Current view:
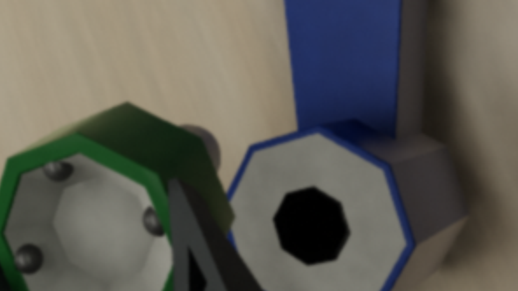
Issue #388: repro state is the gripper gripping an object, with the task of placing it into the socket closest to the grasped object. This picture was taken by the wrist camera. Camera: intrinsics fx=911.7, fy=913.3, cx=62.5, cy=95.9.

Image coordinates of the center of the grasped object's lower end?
(195, 151)

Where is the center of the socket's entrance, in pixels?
(310, 226)

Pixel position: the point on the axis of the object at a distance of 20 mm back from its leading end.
(152, 186)

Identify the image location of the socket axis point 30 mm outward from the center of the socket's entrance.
(240, 254)

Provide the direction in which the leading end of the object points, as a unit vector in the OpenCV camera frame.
[0.46, -0.24, 0.85]

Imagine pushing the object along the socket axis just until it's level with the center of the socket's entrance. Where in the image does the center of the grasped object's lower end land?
(247, 141)

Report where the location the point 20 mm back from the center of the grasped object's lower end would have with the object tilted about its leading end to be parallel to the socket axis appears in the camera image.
(135, 161)

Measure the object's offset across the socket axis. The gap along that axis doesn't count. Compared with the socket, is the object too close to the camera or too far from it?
Too far

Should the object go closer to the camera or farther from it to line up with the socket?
Closer

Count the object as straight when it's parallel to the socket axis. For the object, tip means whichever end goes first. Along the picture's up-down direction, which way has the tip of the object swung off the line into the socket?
Upward

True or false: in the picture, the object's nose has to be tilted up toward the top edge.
False

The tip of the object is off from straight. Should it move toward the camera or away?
toward
